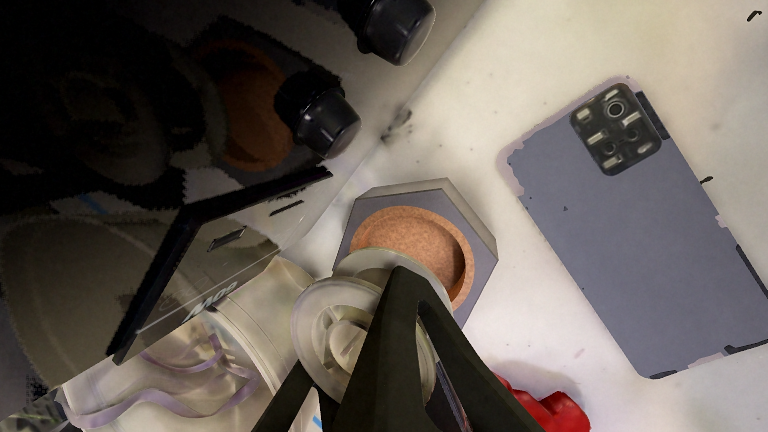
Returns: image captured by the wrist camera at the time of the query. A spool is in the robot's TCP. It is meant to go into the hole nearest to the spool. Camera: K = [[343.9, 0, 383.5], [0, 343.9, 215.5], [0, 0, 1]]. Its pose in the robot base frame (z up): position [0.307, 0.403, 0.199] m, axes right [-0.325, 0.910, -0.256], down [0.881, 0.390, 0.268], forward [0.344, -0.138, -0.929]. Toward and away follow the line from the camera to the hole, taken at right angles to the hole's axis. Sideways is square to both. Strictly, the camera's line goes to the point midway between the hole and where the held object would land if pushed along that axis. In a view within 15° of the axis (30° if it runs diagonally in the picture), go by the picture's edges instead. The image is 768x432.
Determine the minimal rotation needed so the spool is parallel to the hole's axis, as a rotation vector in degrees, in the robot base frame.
[-9, -3, 0]

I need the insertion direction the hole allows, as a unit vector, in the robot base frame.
[0.00, 0.00, -1.00]

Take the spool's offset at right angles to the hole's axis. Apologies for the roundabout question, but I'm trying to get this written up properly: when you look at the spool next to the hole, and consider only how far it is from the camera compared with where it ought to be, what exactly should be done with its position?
Move it closer to the camera

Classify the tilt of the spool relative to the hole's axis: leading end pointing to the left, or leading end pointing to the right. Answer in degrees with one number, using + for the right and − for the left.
9

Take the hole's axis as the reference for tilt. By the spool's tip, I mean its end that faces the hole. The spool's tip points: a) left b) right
b

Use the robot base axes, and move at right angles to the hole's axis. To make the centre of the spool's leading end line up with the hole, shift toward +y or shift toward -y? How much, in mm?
0.6 mm +y

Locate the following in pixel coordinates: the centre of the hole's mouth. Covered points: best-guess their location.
(408, 266)

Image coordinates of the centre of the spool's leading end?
(387, 308)

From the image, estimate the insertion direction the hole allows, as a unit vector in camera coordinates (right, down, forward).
[0.26, -0.27, 0.93]

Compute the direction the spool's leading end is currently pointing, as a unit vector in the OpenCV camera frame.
[0.42, -0.25, 0.87]

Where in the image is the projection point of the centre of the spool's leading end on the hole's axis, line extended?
(392, 302)

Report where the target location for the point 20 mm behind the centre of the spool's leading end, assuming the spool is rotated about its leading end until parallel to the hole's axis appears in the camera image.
(374, 336)

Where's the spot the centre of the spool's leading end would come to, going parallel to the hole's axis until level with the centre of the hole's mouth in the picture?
(405, 271)

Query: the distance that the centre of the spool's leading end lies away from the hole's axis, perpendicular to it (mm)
3.9
